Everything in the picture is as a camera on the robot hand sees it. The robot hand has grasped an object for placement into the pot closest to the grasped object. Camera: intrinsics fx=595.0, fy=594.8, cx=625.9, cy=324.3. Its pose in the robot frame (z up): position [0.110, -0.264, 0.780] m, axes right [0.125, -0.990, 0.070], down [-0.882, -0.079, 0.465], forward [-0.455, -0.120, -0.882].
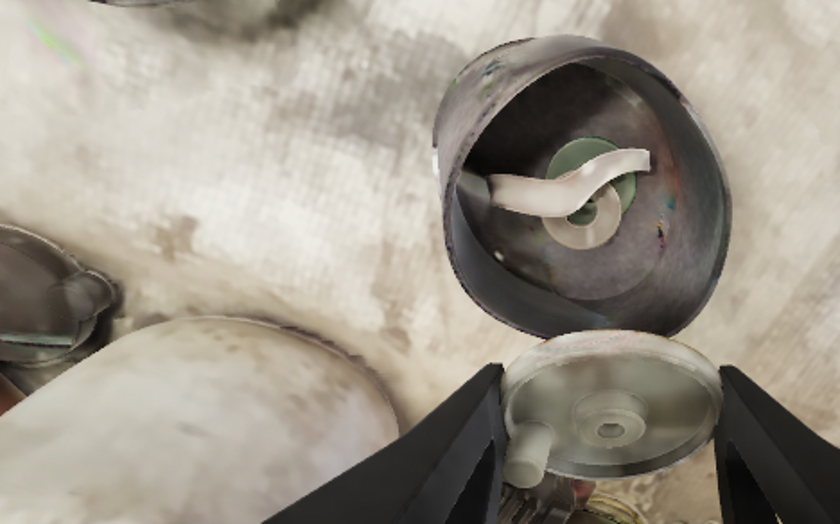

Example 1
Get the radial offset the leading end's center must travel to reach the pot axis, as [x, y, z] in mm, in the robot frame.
[23.4, 4.2, 0.0]

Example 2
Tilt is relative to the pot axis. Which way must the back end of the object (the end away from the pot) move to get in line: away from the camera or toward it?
Toward it

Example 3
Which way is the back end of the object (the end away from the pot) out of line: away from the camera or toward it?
Away from the camera

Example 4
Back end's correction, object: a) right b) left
a

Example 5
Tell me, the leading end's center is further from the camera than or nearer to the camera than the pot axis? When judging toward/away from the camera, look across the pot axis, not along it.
Further

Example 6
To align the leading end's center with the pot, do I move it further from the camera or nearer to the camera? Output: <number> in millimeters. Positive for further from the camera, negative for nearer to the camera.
-23.8

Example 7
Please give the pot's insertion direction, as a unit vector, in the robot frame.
[0.00, 0.00, -1.00]
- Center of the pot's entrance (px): (596, 221)
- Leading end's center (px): (611, 399)
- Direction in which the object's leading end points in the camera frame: [-0.04, -0.72, 0.69]
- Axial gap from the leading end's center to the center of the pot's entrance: 40.1 mm
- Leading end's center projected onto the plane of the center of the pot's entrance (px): (603, 310)
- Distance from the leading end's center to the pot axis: 23.8 mm
